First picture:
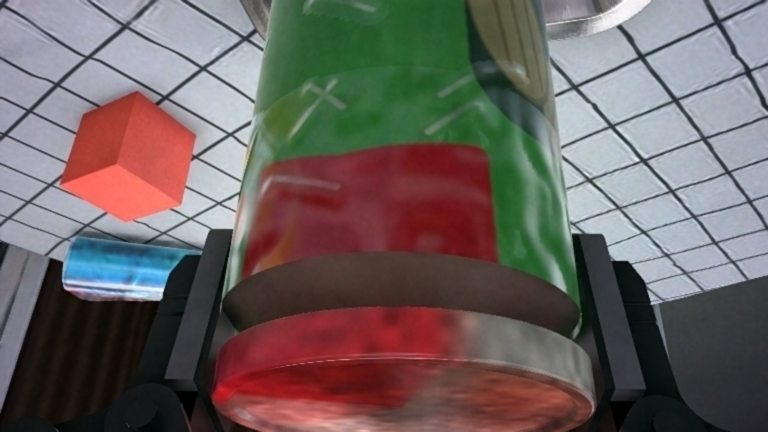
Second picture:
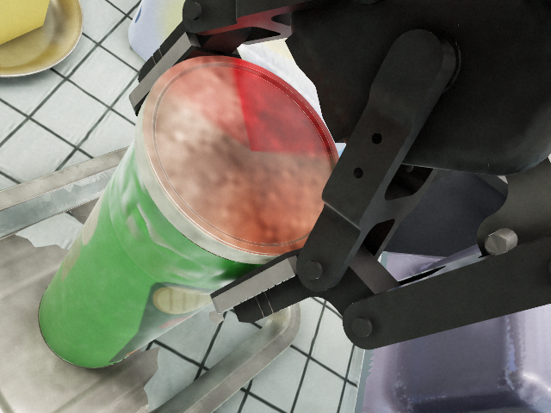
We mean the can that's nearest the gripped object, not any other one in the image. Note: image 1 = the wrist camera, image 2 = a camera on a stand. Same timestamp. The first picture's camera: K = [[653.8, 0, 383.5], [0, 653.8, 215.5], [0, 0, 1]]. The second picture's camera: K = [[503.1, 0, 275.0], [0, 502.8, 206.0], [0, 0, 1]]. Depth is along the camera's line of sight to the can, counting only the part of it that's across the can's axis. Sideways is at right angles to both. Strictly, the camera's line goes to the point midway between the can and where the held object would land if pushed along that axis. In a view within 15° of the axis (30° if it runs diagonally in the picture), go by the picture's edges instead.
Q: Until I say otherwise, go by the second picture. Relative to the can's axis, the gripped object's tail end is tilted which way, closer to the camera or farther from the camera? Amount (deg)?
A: Closer, 0.3°

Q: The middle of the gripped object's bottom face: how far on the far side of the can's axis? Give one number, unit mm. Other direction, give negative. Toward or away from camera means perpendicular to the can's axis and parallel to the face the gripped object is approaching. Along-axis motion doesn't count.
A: -3
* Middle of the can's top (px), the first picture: [399, 323]
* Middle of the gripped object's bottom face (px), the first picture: [402, 374]
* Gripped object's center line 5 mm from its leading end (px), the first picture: [402, 401]
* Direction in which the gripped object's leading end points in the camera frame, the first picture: [0.03, -0.87, 0.50]
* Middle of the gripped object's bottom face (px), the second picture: [242, 160]
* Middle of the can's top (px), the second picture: [237, 169]
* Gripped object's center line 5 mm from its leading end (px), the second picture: [249, 152]
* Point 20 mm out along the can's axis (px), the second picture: [267, 138]
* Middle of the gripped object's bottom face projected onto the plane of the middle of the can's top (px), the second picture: [230, 172]
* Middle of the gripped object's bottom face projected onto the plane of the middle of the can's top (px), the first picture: [403, 329]
